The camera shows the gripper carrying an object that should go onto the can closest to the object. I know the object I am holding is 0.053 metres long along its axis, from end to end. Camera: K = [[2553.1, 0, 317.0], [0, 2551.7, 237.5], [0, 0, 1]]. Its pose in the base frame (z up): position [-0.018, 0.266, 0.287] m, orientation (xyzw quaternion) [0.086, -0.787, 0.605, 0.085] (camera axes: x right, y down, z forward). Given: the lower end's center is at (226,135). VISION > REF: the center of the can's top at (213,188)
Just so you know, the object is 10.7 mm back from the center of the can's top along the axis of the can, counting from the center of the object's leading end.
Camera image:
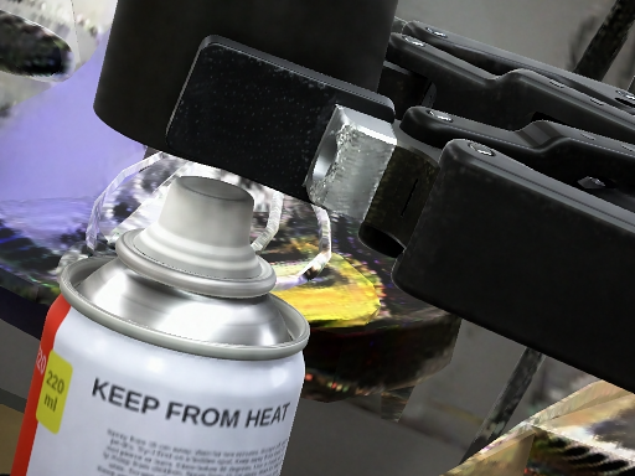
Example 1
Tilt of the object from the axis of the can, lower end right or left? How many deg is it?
0°

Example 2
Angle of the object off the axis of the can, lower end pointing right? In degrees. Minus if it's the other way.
0

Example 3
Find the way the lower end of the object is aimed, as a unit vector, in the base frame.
[0.00, -0.01, -1.00]

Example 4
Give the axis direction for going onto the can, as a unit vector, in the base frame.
[0.00, 0.00, -1.00]

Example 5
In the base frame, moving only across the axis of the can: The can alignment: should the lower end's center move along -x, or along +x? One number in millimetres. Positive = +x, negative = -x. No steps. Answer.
0.0

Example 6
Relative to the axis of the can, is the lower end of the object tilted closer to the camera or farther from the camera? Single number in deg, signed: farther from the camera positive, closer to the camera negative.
1
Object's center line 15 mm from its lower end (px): (243,61)
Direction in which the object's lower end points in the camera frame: [-0.23, 0.94, 0.27]
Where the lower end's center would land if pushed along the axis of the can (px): (213,188)
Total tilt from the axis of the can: 1°
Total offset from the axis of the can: 0.1 mm
